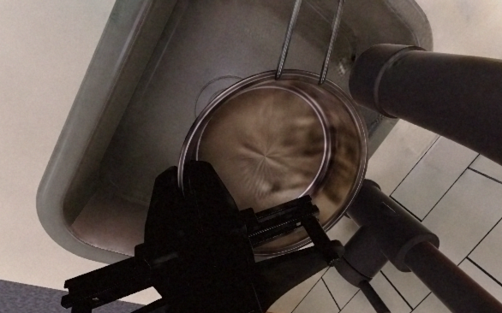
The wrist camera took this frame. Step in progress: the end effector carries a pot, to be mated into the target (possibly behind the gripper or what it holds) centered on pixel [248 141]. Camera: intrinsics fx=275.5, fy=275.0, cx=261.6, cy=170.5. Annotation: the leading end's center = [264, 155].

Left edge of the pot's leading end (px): [190, 165]
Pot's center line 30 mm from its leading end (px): [283, 176]
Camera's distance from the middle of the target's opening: 17.5 cm
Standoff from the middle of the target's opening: 17.5 mm
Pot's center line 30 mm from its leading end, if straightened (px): [280, 180]
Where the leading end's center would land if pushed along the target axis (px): [257, 144]
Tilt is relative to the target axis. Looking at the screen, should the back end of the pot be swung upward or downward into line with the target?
downward
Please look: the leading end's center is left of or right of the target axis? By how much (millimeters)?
Right, 5.7 mm
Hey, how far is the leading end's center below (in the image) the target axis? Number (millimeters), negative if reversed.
2.7
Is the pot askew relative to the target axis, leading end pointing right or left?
Left
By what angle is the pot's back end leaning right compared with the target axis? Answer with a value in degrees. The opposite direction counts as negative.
3
